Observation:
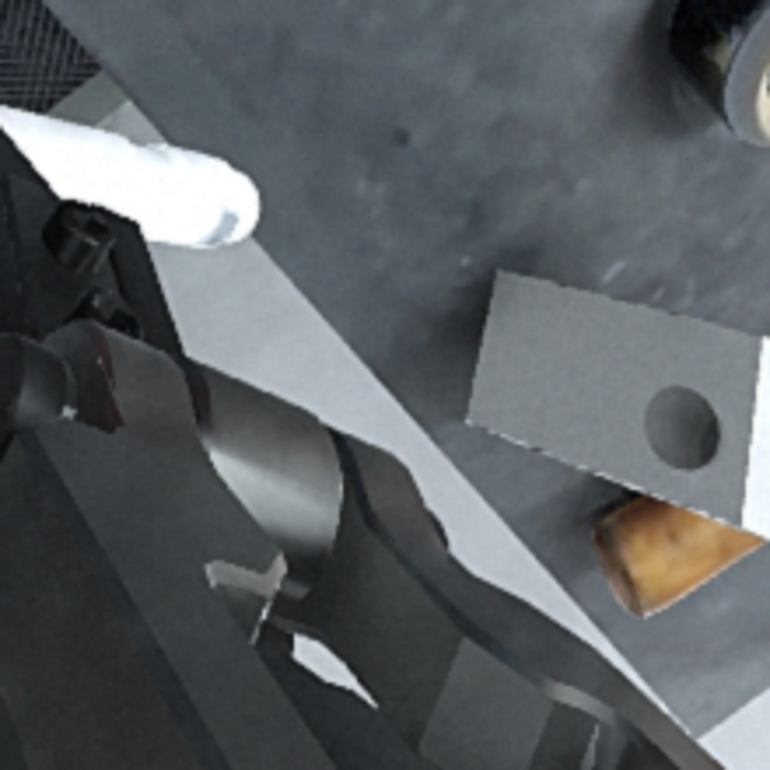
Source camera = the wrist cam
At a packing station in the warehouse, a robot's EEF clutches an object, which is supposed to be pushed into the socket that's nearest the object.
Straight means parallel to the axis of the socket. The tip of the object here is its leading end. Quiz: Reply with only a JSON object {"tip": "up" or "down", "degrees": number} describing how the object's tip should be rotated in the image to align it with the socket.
{"tip": "down", "degrees": 8}

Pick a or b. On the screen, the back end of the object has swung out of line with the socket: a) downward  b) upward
a

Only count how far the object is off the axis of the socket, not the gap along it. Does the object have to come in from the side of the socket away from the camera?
Yes

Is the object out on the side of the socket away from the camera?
Yes

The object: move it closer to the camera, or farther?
Closer

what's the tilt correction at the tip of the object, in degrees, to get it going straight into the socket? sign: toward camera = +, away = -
+11°

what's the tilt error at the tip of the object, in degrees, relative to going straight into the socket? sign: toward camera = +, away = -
-11°

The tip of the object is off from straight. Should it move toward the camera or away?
toward
